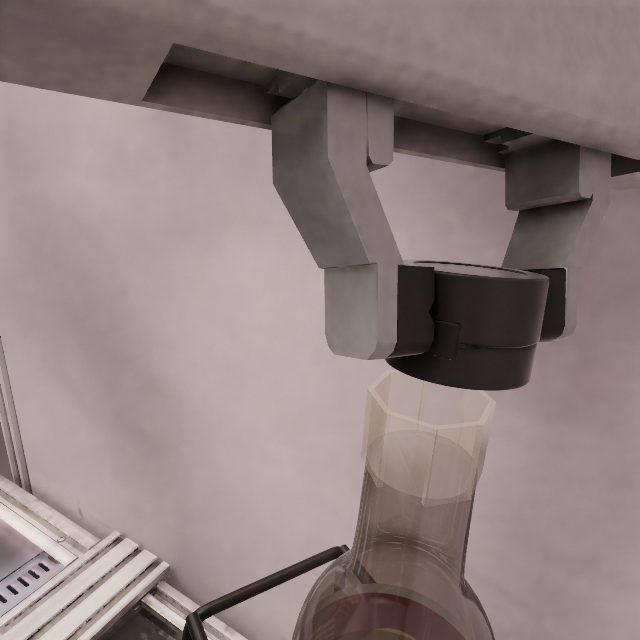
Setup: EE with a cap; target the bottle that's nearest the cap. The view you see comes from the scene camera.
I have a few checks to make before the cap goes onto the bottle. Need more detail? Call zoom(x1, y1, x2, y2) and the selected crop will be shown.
zoom(320, 200, 590, 470)
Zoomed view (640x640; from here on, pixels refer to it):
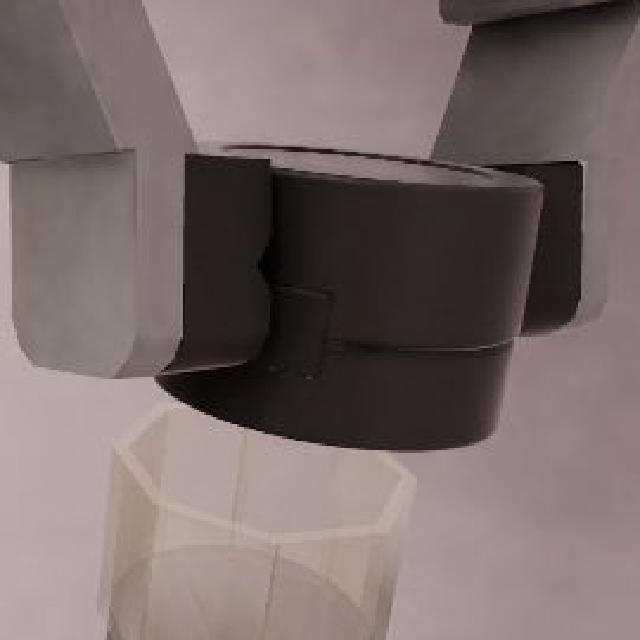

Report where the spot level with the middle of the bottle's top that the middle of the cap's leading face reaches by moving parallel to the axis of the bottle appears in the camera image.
(309, 448)

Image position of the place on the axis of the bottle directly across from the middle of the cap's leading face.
(270, 405)

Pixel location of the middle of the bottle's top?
(262, 461)

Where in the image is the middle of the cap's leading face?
(318, 393)

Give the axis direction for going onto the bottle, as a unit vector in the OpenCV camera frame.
[-0.05, 0.94, 0.35]

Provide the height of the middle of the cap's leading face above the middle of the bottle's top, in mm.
6.2

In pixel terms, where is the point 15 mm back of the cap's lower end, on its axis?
(340, 244)

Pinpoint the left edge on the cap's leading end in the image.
(152, 367)

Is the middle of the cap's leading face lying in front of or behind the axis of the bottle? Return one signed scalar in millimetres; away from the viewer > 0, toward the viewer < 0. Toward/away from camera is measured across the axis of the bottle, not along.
4.6

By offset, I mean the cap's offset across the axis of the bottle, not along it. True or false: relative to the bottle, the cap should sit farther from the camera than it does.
False

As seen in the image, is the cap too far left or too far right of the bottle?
Too far right

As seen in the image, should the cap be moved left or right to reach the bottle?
Left

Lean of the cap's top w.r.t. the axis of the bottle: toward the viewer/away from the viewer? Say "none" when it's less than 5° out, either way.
Away

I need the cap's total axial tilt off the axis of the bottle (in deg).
8
